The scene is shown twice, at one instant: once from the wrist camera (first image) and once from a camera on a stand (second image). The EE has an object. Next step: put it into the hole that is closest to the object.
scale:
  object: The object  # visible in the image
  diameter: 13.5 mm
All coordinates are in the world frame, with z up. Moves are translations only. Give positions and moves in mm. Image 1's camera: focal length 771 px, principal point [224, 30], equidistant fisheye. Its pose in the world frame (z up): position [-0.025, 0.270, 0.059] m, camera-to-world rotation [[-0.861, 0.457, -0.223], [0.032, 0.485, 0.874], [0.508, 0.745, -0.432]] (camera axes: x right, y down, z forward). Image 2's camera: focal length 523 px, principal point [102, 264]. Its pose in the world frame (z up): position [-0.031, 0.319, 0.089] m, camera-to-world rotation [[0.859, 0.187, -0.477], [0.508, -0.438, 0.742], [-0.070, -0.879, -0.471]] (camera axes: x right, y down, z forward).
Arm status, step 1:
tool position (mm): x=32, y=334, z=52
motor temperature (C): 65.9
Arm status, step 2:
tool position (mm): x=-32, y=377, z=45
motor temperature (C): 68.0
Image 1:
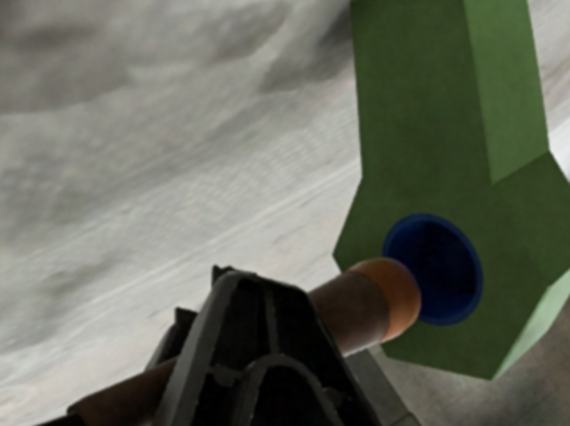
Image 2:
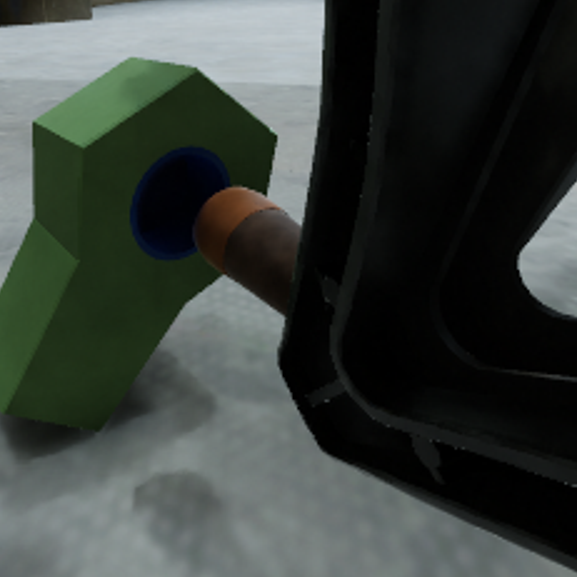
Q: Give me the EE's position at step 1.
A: x=32, y=334, z=52

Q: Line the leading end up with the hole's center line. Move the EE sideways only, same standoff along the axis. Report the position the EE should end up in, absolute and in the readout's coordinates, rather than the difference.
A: x=-33, y=375, z=45

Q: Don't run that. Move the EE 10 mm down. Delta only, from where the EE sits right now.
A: x=0, y=0, z=-10
